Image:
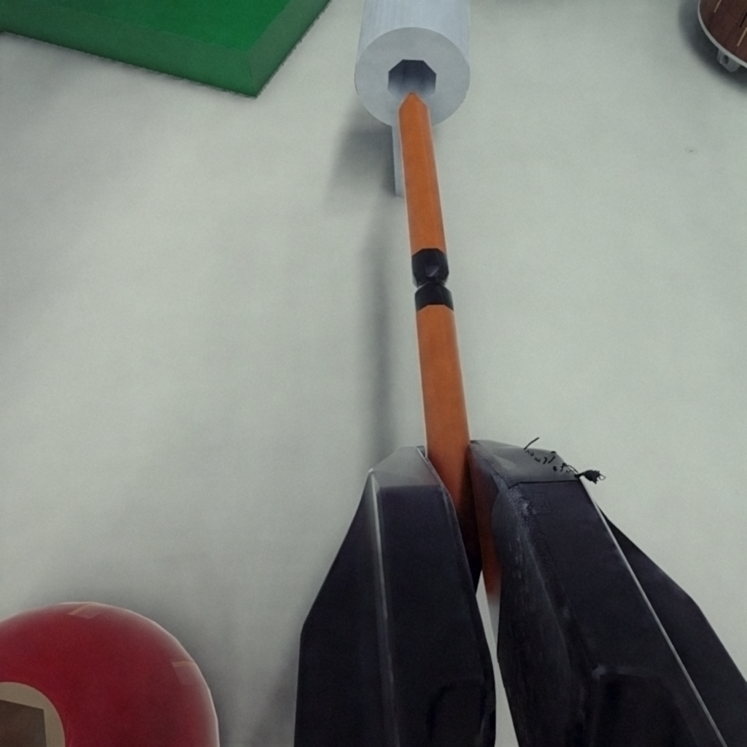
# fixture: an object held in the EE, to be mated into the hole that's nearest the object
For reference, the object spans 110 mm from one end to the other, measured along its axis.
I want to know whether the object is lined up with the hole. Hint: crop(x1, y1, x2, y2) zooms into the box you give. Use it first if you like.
crop(290, 0, 540, 250)
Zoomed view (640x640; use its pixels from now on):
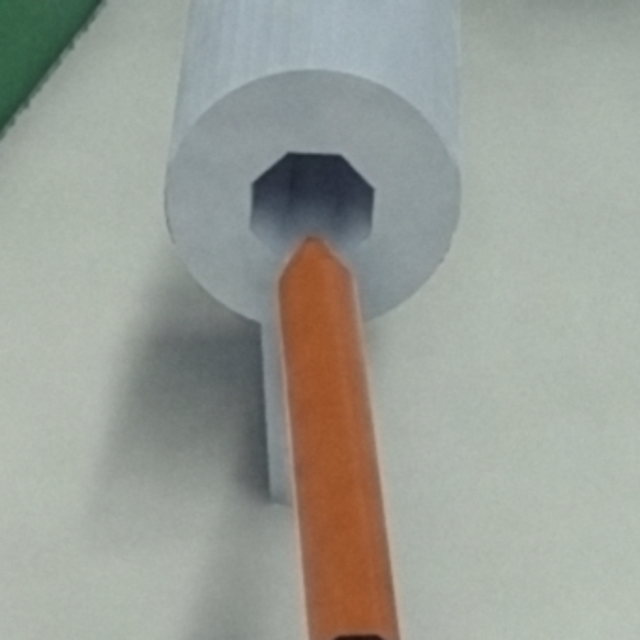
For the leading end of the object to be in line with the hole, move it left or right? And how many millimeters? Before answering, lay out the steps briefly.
Leading end at (311, 249), hole at (311, 209)
Gap along the axis ≈ 10.7 mm
Pushed straight in, it lands at (316, 174)
Its miss has a component of 3.1 px right
Scale that way ≈ 10.96 px/mm
Offset = 3.1 / 10.96 = 0.3 mm
Final answer: 0.3 mm left
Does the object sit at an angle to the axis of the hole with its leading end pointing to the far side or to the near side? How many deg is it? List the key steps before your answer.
If it were straight, the object would be seen about 36° from end-on
It's seen about 35° from end-on
Its rear end leans 36 - 35 = 1° to the near side, so its leading end points to the far side
Final answer: 1 deg to the far side
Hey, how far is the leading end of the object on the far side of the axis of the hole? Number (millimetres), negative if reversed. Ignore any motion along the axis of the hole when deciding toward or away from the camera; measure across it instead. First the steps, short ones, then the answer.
Leading end at (311, 249), hole at (311, 209)
Gap along the axis ≈ 10.7 mm
Pushed straight in, it lands at (316, 174)
Its miss has a component of 36.0 px to the near side
Scale that way ≈ 9.9 px/mm
Offset = 36.0 / 9.9 = 3.6 mm
Final answer: -3.6
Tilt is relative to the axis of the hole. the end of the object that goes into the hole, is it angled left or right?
left
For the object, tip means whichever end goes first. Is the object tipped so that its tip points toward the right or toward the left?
Its tip points toward the left.
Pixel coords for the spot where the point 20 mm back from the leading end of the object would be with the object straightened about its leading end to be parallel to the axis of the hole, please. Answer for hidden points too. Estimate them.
(301, 406)
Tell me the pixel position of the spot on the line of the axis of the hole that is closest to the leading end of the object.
(306, 284)
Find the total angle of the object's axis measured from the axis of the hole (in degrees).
6
